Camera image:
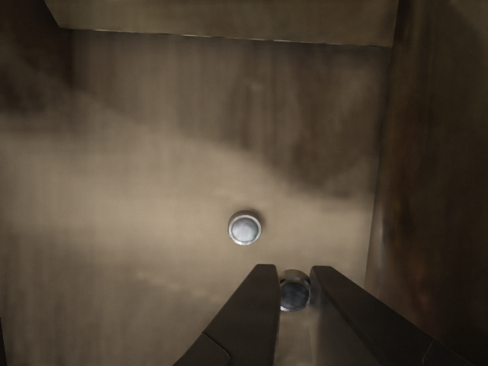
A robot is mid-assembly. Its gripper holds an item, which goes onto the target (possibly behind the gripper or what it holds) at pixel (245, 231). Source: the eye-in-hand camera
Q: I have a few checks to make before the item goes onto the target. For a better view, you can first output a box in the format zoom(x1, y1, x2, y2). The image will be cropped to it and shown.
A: zoom(200, 200, 360, 360)
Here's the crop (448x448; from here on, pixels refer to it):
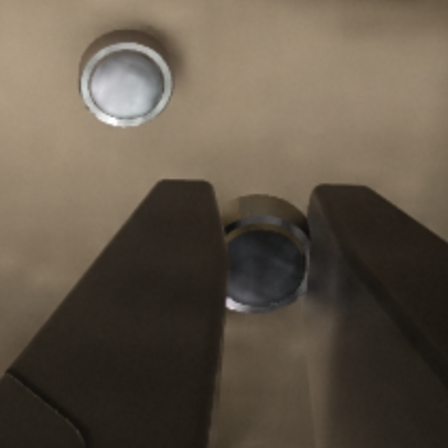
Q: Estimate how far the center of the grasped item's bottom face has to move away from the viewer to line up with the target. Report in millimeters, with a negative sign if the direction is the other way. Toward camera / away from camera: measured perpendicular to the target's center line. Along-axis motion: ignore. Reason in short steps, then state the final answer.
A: Leading end at [255, 243], target at [126, 87]
Gap along the axis ≈ 24.6 mm
Pushed straight on, it lands at [227, 104]
Its miss has a component of 29.1 px away from the viewer
Scale that way ≈ 10.1 px/mm
Offset = 29.1 / 10.1 = 2.9 mm
=> -2.9
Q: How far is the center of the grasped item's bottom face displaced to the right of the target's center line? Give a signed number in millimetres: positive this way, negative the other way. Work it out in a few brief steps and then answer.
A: Leading end at [255, 243], target at [126, 87]
Gap along the axis ≈ 24.6 mm
Pushed straight on, it lands at [227, 104]
Its miss has a component of 98.4 px to the right
Scale that way ≈ 11.06 px/mm
Offset = 98.4 / 11.06 = 8.9 mm
=> 8.9
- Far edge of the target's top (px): [132, 130]
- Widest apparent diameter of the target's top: 95 px
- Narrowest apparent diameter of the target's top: 87 px
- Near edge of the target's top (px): [120, 43]
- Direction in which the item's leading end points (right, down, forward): [-0.01, -0.33, 0.94]
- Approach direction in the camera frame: [-0.02, -0.32, 0.95]
